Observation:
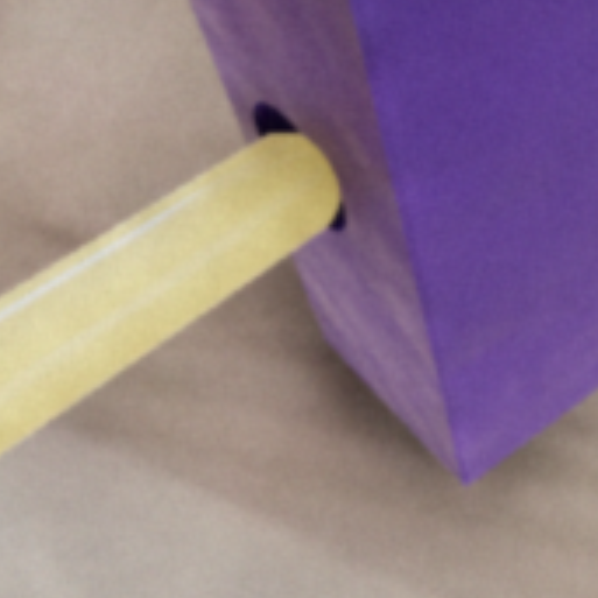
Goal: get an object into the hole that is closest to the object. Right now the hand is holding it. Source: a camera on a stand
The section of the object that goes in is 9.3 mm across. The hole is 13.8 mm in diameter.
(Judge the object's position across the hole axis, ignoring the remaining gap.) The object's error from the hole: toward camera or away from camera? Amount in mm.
Toward camera, 6 mm.
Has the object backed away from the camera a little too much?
No
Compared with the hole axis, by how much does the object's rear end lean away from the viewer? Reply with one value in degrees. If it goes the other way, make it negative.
-12
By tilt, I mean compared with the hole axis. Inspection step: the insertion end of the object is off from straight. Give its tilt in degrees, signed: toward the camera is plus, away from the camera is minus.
-12°
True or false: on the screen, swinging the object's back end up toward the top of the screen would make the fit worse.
True
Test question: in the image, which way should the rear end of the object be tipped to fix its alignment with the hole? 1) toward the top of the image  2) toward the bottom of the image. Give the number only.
2
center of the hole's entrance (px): (298, 167)
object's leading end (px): (308, 173)
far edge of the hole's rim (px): (282, 179)
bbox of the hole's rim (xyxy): [253, 102, 346, 231]
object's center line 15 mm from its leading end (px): (163, 268)
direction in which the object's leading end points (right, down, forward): [0.79, -0.54, 0.29]
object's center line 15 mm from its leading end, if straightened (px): (160, 277)
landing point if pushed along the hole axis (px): (321, 164)
